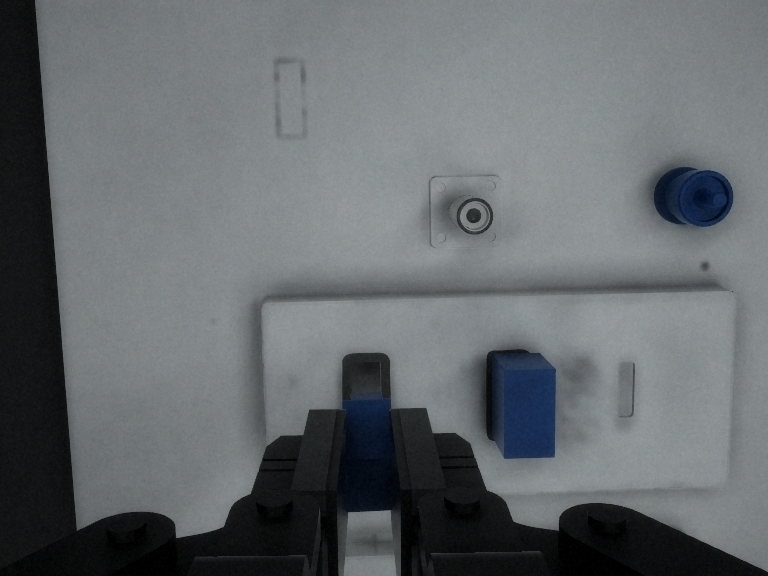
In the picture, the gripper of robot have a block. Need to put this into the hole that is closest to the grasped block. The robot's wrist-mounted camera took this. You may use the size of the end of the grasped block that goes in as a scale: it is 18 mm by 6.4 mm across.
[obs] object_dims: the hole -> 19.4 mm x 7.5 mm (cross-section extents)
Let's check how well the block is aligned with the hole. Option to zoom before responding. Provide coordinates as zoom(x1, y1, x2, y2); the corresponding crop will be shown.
zoom(240, 340, 440, 540)
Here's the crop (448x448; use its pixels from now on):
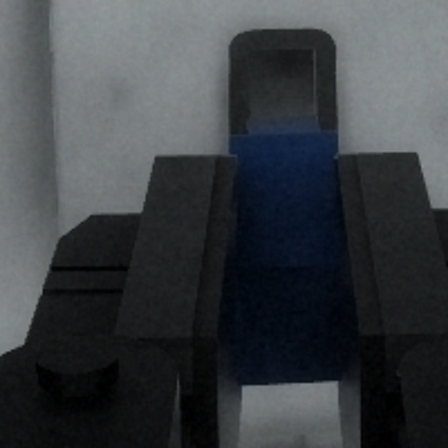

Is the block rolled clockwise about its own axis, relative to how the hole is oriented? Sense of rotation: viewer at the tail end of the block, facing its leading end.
no

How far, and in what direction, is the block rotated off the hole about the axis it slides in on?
2 degrees counterclockwise

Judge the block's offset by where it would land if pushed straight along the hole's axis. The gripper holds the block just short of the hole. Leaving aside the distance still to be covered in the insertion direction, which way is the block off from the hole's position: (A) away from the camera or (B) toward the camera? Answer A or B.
B

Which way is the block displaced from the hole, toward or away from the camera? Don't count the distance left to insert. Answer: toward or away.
toward

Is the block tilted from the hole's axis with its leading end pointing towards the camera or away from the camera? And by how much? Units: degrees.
towards, 1 deg

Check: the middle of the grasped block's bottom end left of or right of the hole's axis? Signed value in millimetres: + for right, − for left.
-0.2

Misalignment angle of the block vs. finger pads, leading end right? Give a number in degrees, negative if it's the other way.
0

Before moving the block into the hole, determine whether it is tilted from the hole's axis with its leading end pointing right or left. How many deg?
right, 1 deg

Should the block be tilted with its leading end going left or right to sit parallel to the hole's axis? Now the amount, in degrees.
left, 1 deg

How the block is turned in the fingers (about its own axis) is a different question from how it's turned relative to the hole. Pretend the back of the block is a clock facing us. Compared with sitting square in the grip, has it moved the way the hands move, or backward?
It has moved backward, 2°.

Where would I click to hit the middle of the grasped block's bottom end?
(287, 209)

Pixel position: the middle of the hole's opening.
(284, 135)

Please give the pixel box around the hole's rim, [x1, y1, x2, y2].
[247, 47, 319, 221]

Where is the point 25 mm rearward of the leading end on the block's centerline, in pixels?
(289, 316)

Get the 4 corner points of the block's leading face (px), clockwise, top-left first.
(247, 117), (317, 114), (326, 300), (257, 303)

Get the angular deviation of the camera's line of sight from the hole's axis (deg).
16 deg

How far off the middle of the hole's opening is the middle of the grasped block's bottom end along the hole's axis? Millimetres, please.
32.8 mm

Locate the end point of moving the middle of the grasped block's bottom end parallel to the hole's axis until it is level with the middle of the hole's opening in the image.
(280, 113)

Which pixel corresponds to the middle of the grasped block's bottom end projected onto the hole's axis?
(291, 235)

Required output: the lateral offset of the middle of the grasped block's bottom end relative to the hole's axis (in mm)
2.5 mm
